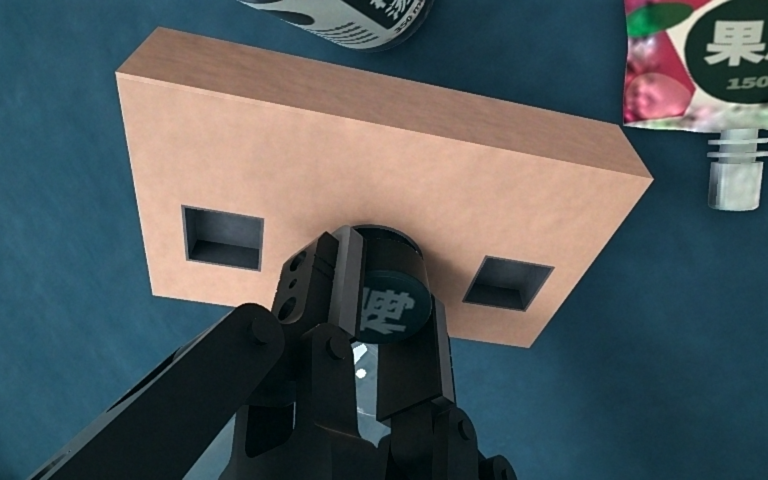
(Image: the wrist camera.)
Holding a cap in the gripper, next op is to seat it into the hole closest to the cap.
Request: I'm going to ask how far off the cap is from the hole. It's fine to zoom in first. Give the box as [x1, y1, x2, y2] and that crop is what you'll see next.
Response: [280, 180, 500, 400]
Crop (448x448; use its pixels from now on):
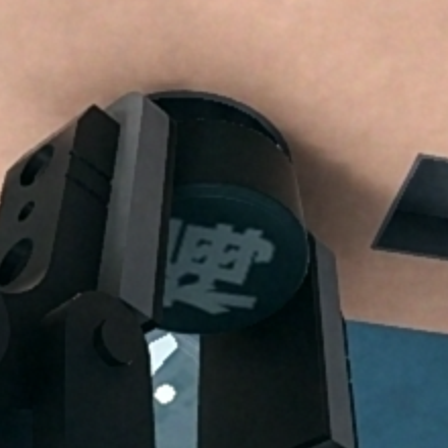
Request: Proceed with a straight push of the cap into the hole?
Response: Not yet. Swing the cap's back end 3° left and 6° away from the camera, pivoting on its leading end. Move the cap 2.3 mm left. Then guide it straight in.
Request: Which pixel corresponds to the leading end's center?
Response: (199, 196)
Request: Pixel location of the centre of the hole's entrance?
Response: (185, 170)
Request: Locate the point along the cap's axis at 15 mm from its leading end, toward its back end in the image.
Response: (203, 269)
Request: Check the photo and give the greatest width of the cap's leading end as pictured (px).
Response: 198 px
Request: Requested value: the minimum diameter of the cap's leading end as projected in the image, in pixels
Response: 147 px
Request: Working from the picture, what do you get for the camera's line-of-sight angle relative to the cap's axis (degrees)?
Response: 42°
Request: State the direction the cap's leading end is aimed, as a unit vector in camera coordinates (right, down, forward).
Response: [-0.05, -0.61, 0.79]
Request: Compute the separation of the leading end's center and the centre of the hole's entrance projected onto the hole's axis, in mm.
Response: 5.4 mm
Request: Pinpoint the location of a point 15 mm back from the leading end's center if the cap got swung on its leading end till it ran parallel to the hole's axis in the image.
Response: (196, 276)
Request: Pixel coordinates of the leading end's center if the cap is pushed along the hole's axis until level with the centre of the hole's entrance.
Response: (199, 170)
